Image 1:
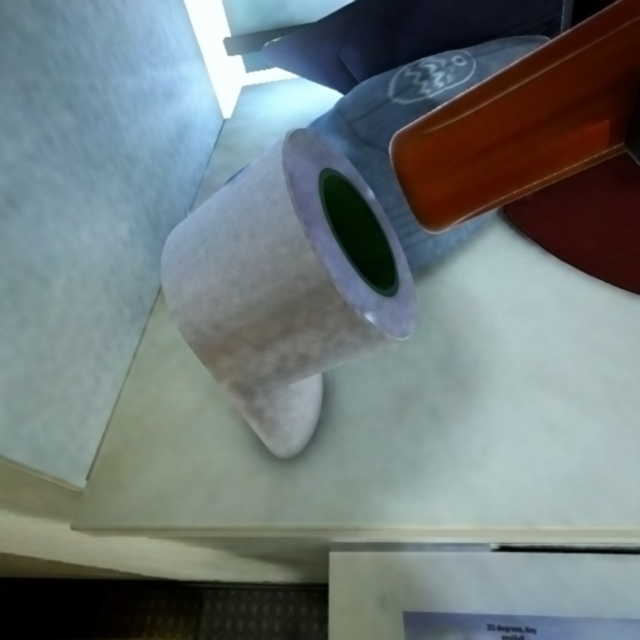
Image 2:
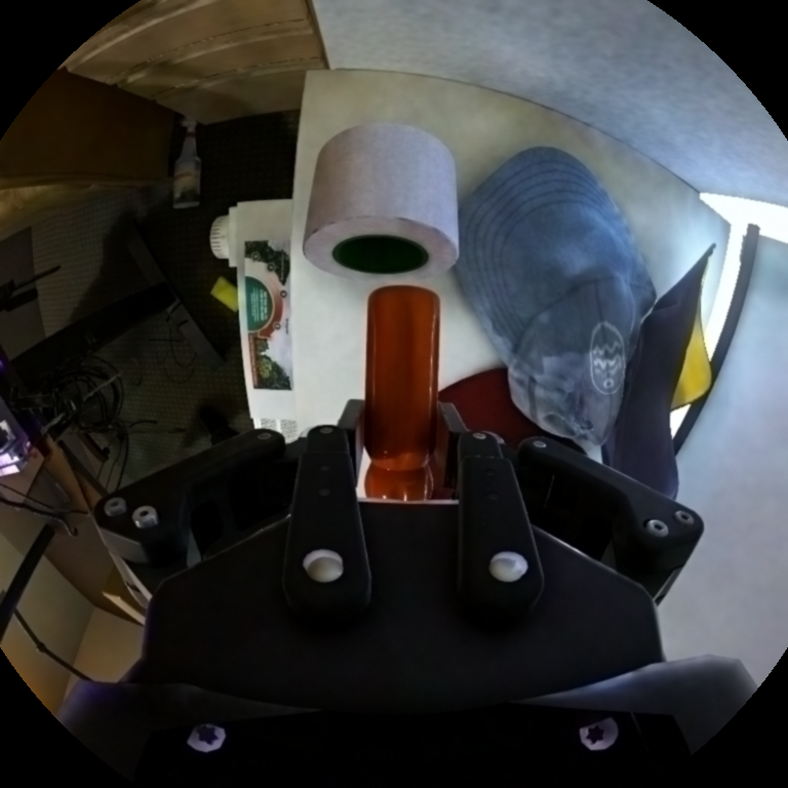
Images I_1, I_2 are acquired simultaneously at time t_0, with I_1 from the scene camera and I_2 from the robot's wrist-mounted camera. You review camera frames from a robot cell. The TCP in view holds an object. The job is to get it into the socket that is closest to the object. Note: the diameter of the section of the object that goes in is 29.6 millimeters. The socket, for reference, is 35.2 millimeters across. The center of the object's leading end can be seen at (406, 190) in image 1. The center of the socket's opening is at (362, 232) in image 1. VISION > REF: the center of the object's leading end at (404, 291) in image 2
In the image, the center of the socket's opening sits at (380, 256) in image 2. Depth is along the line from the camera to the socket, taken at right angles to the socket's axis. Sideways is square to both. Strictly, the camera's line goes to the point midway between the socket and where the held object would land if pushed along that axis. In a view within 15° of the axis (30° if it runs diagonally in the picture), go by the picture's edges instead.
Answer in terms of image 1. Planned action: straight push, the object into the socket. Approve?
No. Tilt the object's tail end 4.3° up in the image and 4.3° towards the camera, pivoting on its leading end. Shift the object 4 mm down in the image and 10 mm towards the camera. Then guide it straight in.
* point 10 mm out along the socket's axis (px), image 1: (394, 213)
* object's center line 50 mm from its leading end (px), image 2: (400, 413)
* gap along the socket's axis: 14 mm
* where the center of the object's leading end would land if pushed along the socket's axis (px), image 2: (405, 261)
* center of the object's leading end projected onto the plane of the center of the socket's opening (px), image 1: (365, 215)
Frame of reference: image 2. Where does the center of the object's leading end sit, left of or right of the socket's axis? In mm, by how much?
right, 10 mm
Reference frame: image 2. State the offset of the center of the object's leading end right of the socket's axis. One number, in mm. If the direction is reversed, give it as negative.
10
